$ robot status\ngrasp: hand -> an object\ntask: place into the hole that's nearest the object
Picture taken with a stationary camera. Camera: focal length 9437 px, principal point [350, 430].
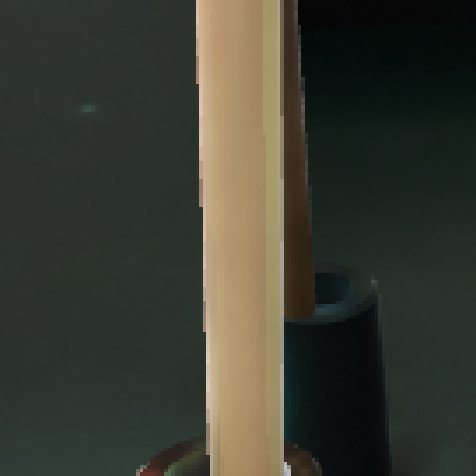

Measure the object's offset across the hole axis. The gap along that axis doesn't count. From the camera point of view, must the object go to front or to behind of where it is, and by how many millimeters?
To behind, 8.0 mm

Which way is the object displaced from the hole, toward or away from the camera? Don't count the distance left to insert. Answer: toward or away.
toward

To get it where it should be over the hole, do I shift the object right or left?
right

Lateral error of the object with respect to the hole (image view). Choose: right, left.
Left
